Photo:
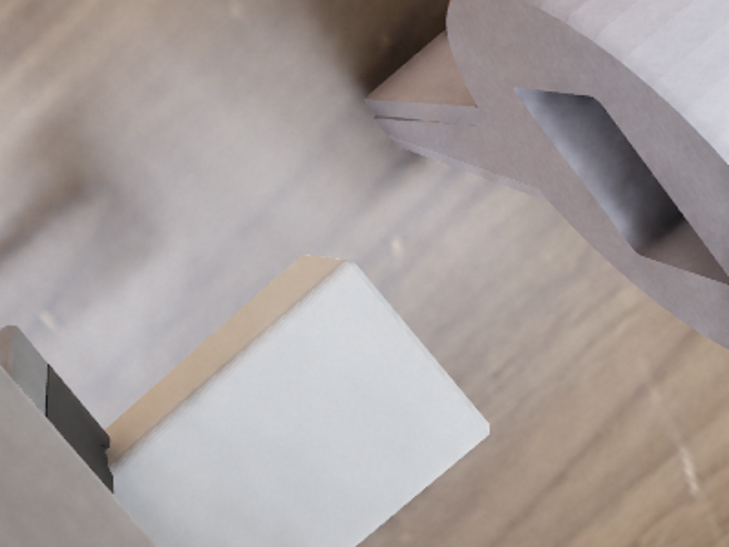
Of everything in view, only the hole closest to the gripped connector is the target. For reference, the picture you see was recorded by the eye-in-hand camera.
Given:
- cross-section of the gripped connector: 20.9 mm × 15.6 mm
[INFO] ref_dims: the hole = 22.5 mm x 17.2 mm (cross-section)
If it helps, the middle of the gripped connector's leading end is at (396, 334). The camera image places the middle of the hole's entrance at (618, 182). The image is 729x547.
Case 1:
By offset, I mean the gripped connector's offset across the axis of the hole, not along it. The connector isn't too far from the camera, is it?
No, it isn't.
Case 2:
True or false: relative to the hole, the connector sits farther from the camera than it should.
False
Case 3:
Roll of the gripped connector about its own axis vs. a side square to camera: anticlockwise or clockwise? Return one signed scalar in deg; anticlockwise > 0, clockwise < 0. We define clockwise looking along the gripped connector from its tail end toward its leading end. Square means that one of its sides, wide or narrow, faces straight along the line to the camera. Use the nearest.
-16.6
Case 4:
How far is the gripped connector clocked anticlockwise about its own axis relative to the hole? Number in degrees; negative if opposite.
6.6
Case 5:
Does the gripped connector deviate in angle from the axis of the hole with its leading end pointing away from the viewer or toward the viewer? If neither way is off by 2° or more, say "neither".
Away
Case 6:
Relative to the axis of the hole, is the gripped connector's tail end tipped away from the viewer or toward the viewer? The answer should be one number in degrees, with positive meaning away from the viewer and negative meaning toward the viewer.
-3.6
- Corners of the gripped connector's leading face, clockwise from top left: (305, 248), (350, 255), (498, 430), (437, 403)
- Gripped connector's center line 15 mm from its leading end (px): (277, 438)
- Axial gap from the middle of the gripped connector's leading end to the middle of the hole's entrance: 25.2 mm
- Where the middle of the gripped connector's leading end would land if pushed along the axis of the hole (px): (607, 160)
